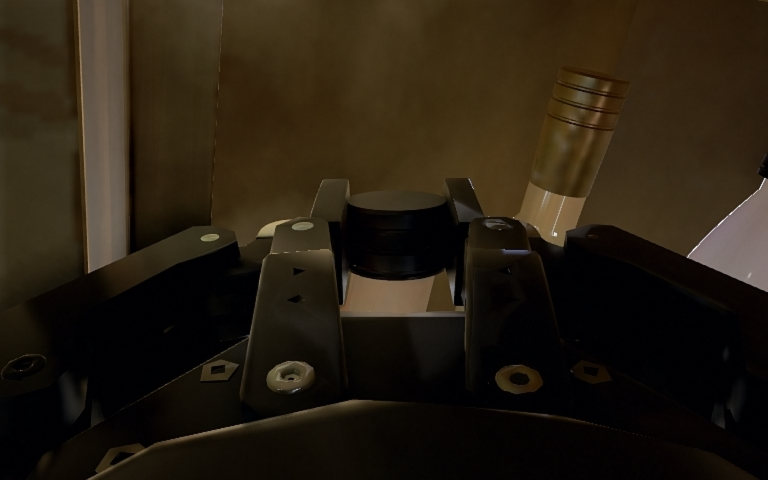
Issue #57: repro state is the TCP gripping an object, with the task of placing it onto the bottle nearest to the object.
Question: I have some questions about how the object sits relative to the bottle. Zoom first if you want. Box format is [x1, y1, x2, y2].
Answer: [320, 180, 510, 370]
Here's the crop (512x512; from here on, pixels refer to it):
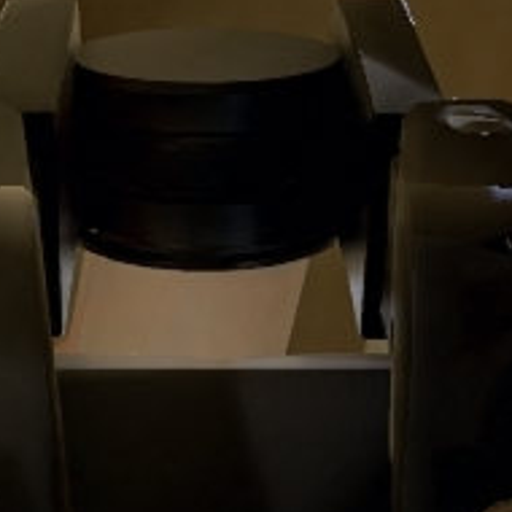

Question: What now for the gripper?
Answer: Tilt the object's rear end 12° right and 7° towards the camera, pivoting on its lower end. Move the object 6.7 mm away from the camera. Then slide it straight on.
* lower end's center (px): [205, 225]
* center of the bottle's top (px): [200, 231]
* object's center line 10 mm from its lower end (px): [205, 135]
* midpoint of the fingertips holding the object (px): [205, 86]
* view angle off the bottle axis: 64°
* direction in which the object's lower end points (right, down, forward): [0.01, 0.96, 0.27]
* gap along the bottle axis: 4.2 mm
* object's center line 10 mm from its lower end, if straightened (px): [223, 141]
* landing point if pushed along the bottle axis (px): [198, 259]
